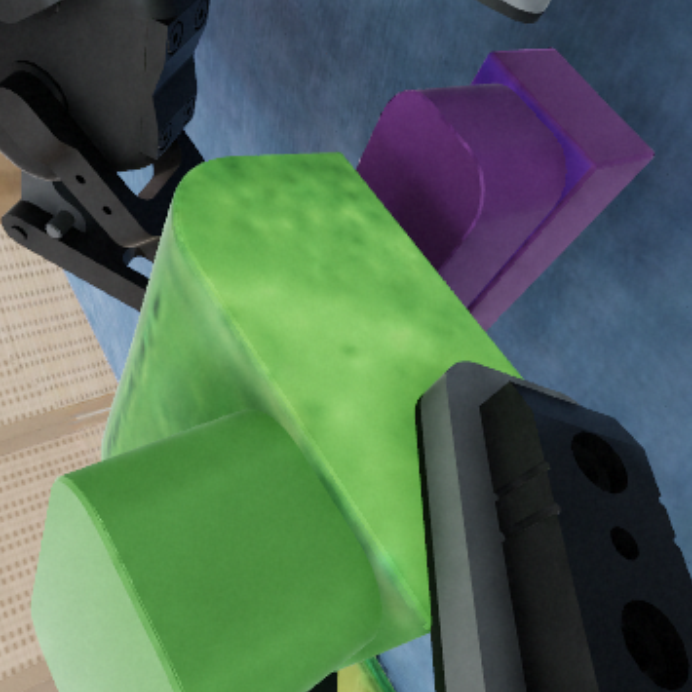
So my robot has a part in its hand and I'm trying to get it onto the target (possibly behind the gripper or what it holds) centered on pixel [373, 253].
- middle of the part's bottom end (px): [357, 407]
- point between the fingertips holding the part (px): [365, 514]
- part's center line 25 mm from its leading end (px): [250, 453]
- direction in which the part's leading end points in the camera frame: [0.75, -0.27, 0.60]
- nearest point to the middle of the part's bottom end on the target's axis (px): [301, 270]
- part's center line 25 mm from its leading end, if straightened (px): [239, 453]
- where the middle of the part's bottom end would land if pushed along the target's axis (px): [427, 380]

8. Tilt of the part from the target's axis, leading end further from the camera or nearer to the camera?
further

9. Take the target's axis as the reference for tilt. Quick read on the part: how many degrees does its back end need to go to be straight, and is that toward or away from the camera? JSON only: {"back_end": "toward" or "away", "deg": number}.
{"back_end": "away", "deg": 9}

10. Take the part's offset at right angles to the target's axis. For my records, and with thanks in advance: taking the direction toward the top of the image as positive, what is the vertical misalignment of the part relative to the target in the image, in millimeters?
-28.0 mm

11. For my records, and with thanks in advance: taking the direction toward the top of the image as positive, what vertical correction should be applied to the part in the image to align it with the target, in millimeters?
+28.0 mm

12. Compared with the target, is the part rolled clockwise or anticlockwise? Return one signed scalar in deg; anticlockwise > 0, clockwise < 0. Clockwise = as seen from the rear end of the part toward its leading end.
1

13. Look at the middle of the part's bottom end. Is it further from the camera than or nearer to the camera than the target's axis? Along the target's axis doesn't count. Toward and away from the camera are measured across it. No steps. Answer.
nearer

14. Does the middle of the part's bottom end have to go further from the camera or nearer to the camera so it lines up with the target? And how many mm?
4.7 mm further
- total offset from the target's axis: 28.4 mm
